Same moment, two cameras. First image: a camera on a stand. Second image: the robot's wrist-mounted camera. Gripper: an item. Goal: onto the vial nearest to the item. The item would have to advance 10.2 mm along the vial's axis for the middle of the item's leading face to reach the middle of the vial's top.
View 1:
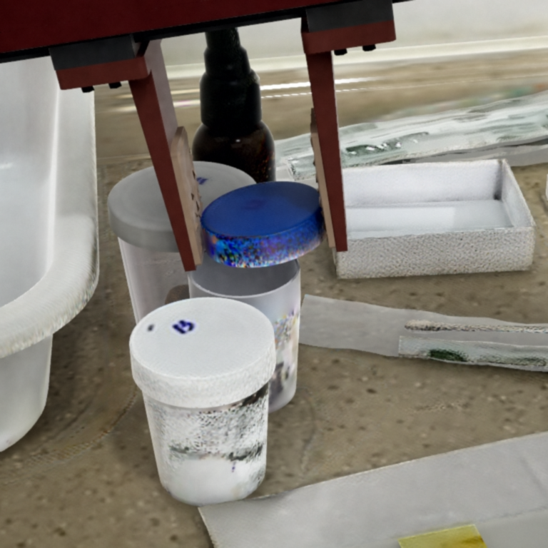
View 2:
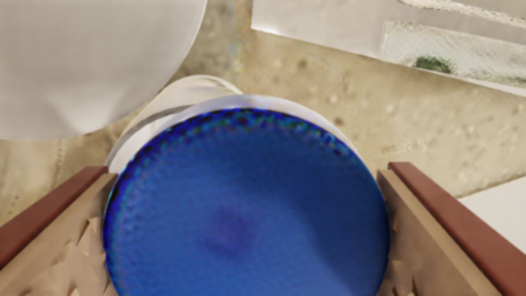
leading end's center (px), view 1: (266,237)
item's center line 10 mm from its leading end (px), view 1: (261,209)
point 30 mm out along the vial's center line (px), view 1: (239,184)
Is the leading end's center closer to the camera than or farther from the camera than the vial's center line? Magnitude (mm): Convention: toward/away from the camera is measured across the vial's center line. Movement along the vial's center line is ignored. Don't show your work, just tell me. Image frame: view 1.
farther, 1.0 mm
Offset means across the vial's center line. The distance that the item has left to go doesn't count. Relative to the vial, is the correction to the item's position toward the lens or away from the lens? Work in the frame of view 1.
Toward the lens
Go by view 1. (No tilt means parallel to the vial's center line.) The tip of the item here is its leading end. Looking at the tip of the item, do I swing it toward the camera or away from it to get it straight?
Away
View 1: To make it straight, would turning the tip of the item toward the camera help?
No
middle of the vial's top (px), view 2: (200,202)
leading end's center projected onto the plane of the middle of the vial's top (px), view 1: (268,264)
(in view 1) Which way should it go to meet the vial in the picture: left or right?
Left
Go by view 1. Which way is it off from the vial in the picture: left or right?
Right
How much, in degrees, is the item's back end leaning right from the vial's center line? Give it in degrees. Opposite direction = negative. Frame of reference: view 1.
-7.4
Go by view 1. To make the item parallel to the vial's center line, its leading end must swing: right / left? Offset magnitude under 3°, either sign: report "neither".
left
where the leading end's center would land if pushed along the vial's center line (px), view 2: (243,191)
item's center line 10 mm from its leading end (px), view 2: (246,250)
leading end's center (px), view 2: (249,218)
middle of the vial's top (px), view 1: (243,267)
